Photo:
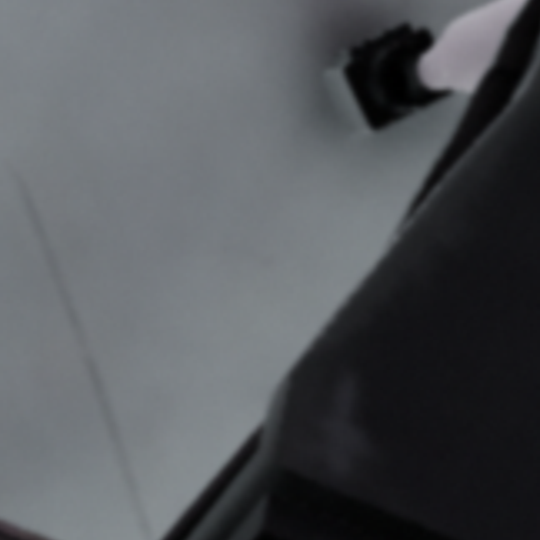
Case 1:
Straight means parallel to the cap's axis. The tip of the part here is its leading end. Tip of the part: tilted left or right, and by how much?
Left by 9°

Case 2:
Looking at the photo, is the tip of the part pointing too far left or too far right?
It's pointing too far left.

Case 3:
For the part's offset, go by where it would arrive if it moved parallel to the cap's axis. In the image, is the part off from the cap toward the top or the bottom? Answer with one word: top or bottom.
bottom

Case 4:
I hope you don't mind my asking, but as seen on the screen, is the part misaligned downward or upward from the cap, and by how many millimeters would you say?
Downward, 1.6 mm

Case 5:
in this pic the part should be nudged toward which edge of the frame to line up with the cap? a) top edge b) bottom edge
a

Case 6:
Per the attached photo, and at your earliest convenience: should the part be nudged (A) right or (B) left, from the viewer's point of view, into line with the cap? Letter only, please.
A

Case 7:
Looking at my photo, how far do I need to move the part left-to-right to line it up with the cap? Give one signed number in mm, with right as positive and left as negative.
+3.2 mm

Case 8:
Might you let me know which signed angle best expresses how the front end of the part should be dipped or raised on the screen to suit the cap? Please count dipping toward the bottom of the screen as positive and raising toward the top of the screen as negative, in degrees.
-4°

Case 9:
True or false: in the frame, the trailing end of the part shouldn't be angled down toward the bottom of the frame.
False

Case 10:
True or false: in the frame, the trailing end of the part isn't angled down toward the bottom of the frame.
True
